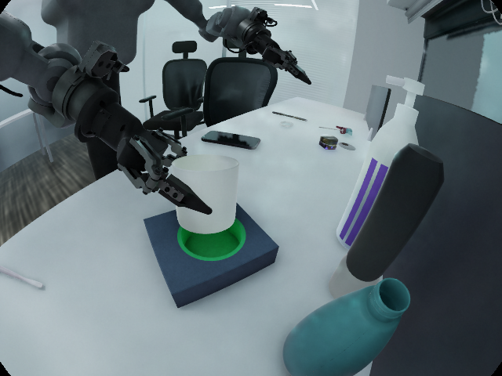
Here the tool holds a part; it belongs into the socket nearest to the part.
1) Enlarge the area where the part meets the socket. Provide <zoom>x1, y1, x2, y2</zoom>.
<zoom>140, 140, 280, 280</zoom>
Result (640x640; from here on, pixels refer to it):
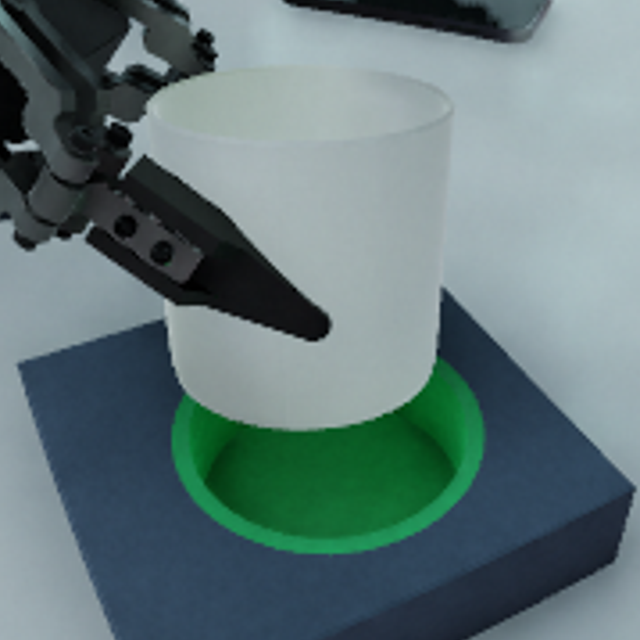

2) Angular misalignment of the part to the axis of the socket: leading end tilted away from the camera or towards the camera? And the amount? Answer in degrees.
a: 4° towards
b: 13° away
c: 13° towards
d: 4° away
c

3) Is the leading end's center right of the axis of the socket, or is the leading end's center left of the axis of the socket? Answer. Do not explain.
Left

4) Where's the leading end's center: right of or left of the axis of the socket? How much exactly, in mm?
Left, 5.5 mm

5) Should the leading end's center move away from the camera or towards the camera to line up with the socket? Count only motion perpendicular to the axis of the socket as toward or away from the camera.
Towards

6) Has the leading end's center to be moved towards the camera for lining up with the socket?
Yes

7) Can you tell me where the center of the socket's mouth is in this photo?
[327, 426]

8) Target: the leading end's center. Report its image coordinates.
[304, 360]

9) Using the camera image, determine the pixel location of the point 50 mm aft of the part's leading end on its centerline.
[300, 196]

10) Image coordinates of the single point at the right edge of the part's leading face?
[431, 356]

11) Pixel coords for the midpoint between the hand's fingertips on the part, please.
[349, 274]

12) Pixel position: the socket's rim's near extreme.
[336, 538]

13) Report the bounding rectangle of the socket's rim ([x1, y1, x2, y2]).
[188, 335, 467, 538]

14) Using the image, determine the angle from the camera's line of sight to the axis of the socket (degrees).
44°

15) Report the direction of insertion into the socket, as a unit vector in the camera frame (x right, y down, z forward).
[-0.09, 0.83, 0.55]

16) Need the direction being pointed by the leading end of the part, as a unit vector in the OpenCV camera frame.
[-0.07, 0.93, 0.36]
